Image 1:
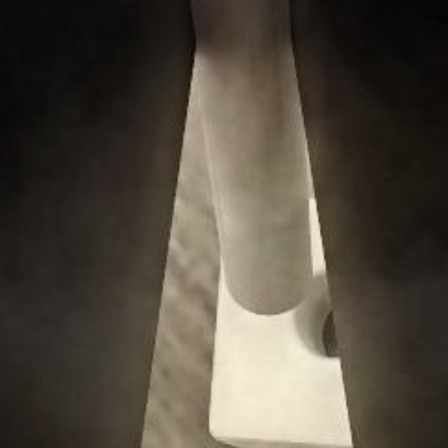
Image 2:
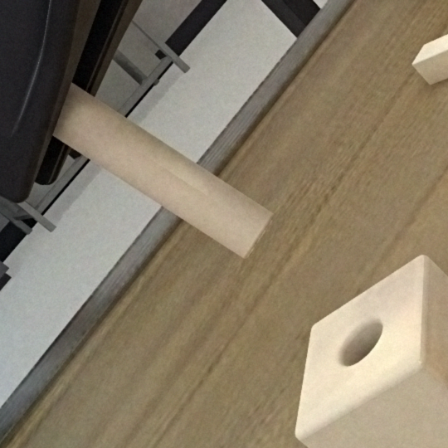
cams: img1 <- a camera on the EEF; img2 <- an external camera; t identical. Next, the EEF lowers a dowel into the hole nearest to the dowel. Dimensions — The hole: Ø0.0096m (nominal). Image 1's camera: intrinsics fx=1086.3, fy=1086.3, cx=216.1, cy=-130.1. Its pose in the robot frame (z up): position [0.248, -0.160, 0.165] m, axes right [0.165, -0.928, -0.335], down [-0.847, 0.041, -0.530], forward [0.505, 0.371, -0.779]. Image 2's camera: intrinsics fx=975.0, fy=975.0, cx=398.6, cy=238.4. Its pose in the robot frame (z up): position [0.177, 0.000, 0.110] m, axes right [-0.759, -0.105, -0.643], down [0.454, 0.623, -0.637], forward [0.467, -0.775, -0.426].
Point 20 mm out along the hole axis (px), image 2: (280, 270)
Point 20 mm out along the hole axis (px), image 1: (284, 273)
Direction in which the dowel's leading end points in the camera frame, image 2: [0.83, 0.55, 0.09]
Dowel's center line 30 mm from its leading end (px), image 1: (249, 78)
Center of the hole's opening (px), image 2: (358, 340)
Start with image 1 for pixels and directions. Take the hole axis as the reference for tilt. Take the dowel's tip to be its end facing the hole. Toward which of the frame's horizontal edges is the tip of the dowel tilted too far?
Toward the bottom edge
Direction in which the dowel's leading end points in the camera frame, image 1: [0.08, 0.78, 0.61]
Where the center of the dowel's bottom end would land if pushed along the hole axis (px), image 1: (335, 329)
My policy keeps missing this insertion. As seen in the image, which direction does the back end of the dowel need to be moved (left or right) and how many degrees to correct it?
Left, 14 degrees
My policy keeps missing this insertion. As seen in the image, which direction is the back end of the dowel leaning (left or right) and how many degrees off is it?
Right, 14 degrees
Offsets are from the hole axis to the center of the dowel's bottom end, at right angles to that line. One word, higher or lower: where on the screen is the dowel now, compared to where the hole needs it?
lower
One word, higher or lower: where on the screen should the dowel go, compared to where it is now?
higher
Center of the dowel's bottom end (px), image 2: (260, 237)
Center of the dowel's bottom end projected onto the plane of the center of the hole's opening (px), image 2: (367, 333)
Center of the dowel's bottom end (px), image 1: (268, 276)
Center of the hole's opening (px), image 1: (331, 312)
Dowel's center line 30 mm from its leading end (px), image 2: (104, 136)
